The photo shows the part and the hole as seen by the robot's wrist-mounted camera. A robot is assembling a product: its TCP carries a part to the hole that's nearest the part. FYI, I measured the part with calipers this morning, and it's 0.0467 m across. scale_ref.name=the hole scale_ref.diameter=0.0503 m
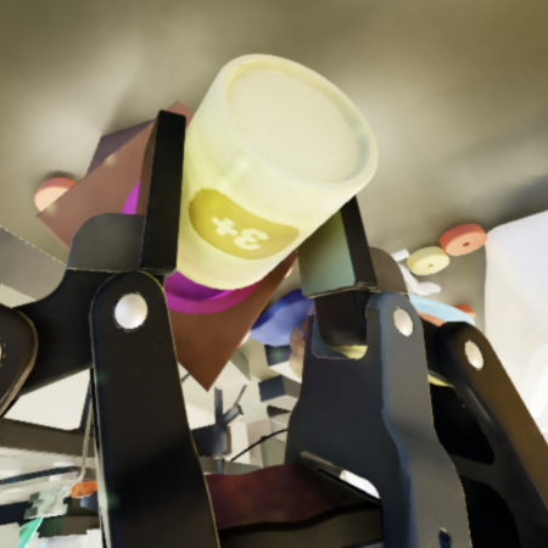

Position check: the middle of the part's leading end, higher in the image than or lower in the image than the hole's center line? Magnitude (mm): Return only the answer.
Higher, 0.3 mm
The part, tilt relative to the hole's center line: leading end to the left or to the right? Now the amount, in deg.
Left, 9.6 degrees
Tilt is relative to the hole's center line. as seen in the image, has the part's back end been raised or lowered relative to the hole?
it's been raised.
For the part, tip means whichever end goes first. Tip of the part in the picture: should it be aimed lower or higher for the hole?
higher
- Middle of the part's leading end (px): (219, 214)
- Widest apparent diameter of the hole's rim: 136 px
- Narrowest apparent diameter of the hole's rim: 133 px
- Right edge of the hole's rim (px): (264, 229)
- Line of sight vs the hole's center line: 15.1 degrees
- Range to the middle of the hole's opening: 11.9 cm
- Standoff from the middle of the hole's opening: 17.2 mm
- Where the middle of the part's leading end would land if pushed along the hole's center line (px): (210, 226)
